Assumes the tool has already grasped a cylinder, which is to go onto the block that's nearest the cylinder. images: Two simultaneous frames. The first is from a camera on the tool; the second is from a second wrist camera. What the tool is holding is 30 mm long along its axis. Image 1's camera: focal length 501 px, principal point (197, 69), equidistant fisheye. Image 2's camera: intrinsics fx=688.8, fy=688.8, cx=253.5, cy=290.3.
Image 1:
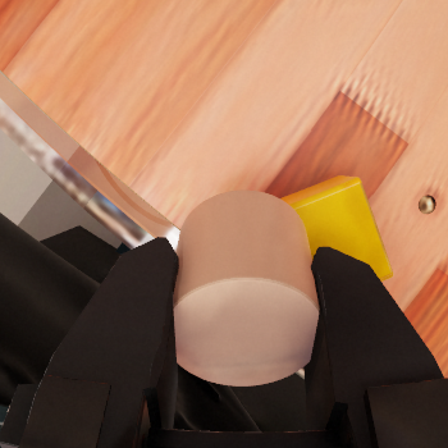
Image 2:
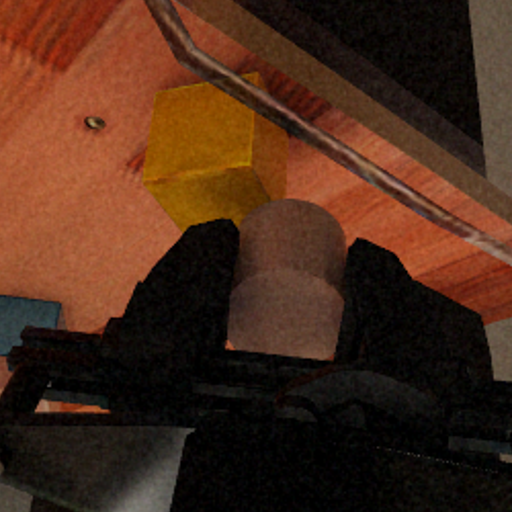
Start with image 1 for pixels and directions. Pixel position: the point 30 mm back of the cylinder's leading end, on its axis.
(244, 339)
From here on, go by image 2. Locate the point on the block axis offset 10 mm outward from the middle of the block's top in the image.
(211, 239)
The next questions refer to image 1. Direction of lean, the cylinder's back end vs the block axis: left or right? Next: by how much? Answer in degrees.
right, 1 degree
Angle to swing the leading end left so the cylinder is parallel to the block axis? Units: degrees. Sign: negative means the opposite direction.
-1
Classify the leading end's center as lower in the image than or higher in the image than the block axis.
higher
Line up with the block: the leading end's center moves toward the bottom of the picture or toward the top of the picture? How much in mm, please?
down, 3.5 mm
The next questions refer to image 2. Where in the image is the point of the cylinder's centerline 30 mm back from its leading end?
(285, 322)
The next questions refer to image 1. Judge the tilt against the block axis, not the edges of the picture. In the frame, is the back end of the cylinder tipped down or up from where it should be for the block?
down
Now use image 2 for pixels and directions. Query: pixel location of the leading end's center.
(289, 247)
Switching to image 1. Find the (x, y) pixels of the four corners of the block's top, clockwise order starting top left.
(248, 219), (360, 176), (395, 277), (286, 321)
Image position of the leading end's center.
(242, 243)
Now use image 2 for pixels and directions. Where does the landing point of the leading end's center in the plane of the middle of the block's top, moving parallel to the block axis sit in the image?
(291, 218)
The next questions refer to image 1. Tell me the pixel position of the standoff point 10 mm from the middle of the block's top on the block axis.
(330, 257)
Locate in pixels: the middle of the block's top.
(324, 250)
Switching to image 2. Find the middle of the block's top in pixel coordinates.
(215, 205)
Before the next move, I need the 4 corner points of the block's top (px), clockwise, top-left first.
(139, 183), (251, 166), (285, 226), (185, 238)
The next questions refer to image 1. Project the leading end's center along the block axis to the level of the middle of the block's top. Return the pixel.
(243, 238)
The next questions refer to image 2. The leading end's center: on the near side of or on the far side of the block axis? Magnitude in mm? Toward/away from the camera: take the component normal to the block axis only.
far side, 2.9 mm
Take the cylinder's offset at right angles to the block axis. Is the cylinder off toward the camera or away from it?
away
